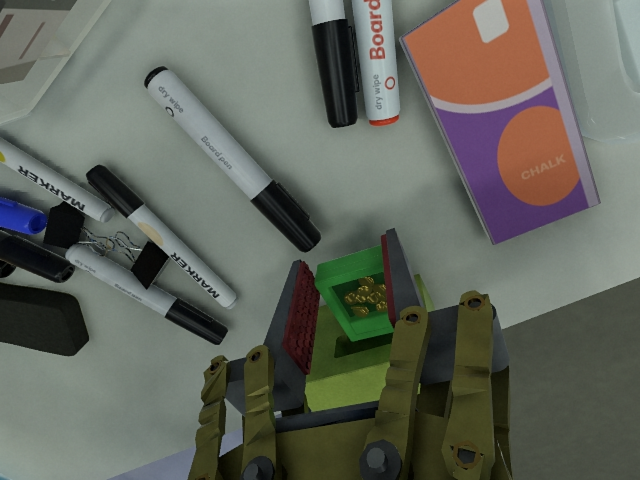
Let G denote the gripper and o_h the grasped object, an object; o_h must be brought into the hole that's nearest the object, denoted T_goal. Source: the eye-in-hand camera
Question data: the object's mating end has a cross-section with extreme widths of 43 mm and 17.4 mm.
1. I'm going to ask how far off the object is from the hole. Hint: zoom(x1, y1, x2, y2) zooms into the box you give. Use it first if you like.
zoom(300, 220, 470, 390)
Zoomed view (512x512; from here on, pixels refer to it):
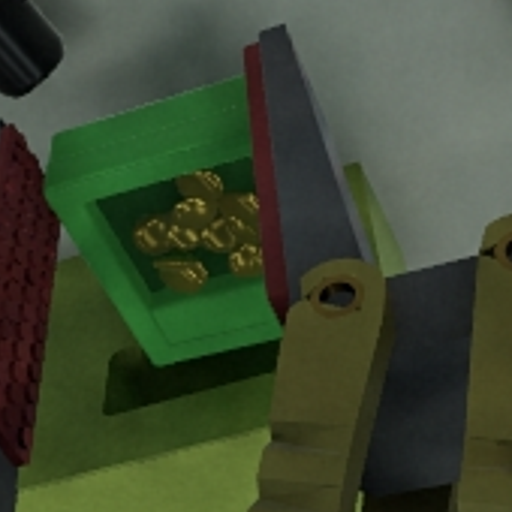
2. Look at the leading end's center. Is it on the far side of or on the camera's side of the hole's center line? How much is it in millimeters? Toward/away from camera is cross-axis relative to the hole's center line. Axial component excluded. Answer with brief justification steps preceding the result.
Leading end at x=252, y=314, hole at x=201, y=357
Gap along the axis ≈ 2.5 mm
Pushed straight in, it lands at x=257, y=322
Its miss has a component of 1.6 px away from the camera
Scale that way ≈ 3.26 px/mm
Offset = 1.6 / 3.26 = 0.5 mm
Answer: far side, 0.5 mm
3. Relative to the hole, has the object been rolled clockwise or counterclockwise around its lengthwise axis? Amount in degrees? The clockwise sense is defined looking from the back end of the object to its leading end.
clockwise, 1°
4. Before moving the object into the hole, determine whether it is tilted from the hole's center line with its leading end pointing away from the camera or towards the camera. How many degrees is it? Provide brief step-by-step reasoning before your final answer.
Leading end at x=252, y=314
50 mm back along its center line: x=159, y=144
If it were straight, that would be at x=145, y=124
The difference has a component of 21.4 px towards the camera
At about 2.6 px/mm, that's 21.4 / 2.6 = 8.2 mm
Its back end leans asin(8.2 / 50) = 9° that way, so its leading end points away from the camera
Answer: away, 9°
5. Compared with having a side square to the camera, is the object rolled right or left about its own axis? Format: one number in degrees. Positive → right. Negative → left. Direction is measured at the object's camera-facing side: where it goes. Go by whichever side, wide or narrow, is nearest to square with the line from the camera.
-18
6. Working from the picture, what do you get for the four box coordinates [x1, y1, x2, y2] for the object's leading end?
[155, 257, 363, 370]
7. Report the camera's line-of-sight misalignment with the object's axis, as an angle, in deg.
42°
